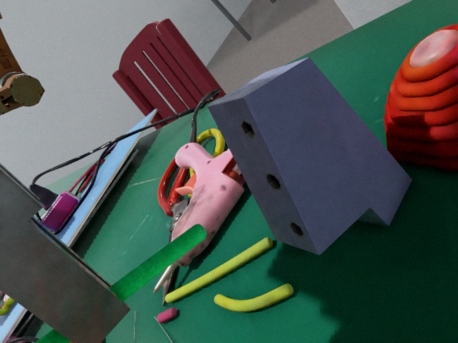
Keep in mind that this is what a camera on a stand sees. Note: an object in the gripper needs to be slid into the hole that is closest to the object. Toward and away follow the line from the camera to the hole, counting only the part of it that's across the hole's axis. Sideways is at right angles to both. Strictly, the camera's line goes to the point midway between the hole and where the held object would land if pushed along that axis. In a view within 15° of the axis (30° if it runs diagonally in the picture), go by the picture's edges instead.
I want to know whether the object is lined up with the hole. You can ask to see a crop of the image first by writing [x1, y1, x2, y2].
[130, 113, 360, 343]
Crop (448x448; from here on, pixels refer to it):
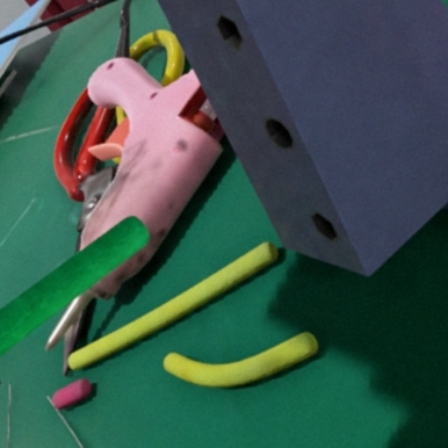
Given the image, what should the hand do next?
Move the object 1.9 mm toward the bottom of the picture and 1.1 mm further from the camera. Then push it straight in.
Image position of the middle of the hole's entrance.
(279, 133)
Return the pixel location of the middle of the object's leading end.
(142, 225)
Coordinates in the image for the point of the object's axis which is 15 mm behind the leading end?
(76, 276)
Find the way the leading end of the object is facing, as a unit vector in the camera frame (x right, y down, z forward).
[0.75, -0.53, 0.41]
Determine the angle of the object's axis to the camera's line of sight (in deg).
75
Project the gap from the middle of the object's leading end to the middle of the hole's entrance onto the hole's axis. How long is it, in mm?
34.5 mm
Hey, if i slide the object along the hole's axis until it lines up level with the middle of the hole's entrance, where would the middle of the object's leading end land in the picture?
(275, 125)
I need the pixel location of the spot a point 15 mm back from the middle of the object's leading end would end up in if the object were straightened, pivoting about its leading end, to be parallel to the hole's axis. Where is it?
(75, 276)
